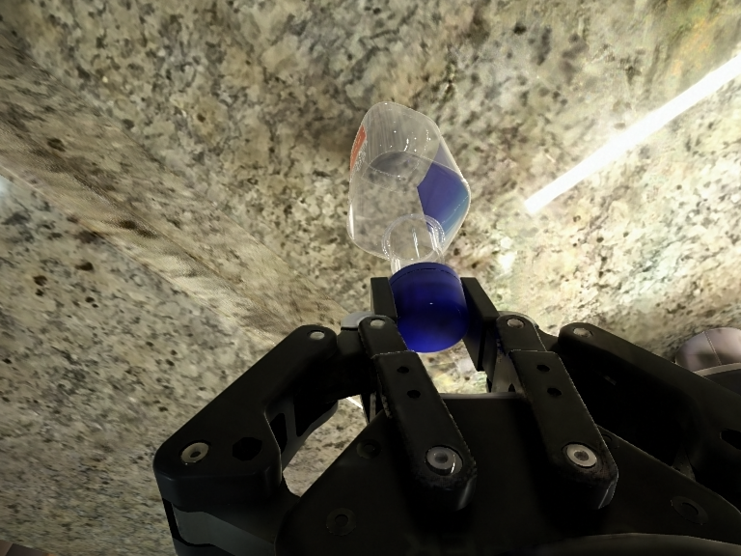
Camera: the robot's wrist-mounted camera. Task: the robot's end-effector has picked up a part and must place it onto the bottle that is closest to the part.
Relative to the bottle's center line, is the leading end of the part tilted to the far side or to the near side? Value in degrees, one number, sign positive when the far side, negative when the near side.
-8

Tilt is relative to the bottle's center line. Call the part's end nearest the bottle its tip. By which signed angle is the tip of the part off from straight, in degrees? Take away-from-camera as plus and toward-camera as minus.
-8°

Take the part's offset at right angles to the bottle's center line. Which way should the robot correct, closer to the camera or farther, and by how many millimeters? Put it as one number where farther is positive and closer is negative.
+5.5 mm
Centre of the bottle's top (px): (417, 265)
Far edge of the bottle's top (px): (421, 286)
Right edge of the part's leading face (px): (461, 283)
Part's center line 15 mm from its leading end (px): (427, 317)
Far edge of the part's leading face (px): (427, 314)
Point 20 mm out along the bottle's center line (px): (422, 291)
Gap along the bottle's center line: 26.2 mm
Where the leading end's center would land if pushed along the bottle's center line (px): (416, 255)
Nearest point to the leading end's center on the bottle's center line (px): (424, 300)
